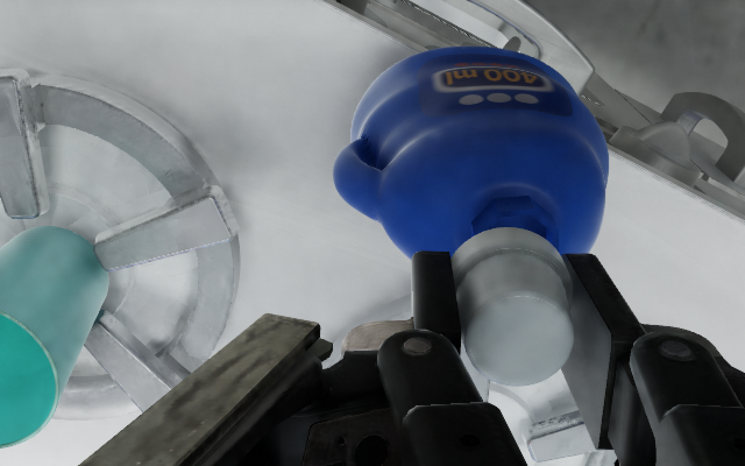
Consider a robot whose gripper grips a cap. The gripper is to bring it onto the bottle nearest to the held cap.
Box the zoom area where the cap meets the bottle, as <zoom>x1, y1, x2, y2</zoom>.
<zoom>360, 150, 600, 390</zoom>
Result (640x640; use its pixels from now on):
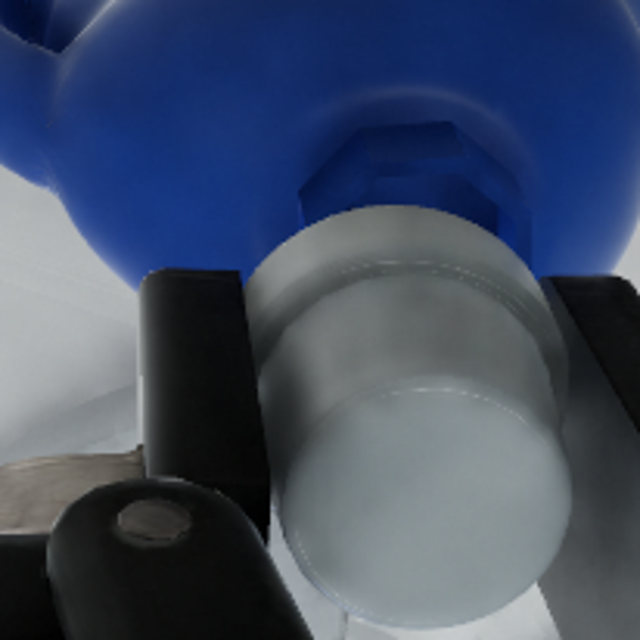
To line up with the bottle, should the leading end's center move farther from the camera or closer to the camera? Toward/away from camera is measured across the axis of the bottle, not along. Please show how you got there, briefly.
Leading end at [386, 357], bottle at [420, 263]
Gap along the axis ≈ 18.5 mm
Pushed straight on, it lands at [356, 257]
Its miss has a component of 24.7 px closer to the camera
Scale that way ≈ 10.96 px/mm
Offset = 24.7 / 10.96 = 2.3 mm
Answer: farther
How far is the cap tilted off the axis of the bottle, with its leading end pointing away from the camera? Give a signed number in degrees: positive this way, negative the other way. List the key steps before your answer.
Leading end at [386, 357]
20 mm back along its center line: [418, 484]
If it were straight, that would be at [426, 489]
The difference has a component of 7.8 px closer to the camera
At about 12.98 px/mm, that's 7.8 / 12.98 = 0.6 mm
Its rear end leans asin(0.6 / 20) = 2° that way, so its leading end points farther from the camera
Answer: 2
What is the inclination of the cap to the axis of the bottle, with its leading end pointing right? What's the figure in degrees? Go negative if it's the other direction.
1
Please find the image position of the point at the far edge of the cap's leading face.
[433, 496]
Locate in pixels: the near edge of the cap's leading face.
[337, 210]
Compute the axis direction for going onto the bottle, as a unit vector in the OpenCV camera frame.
[0.01, -0.39, 0.92]
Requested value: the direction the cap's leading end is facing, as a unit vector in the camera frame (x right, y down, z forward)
[0.04, -0.37, 0.93]
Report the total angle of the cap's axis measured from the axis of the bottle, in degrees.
2
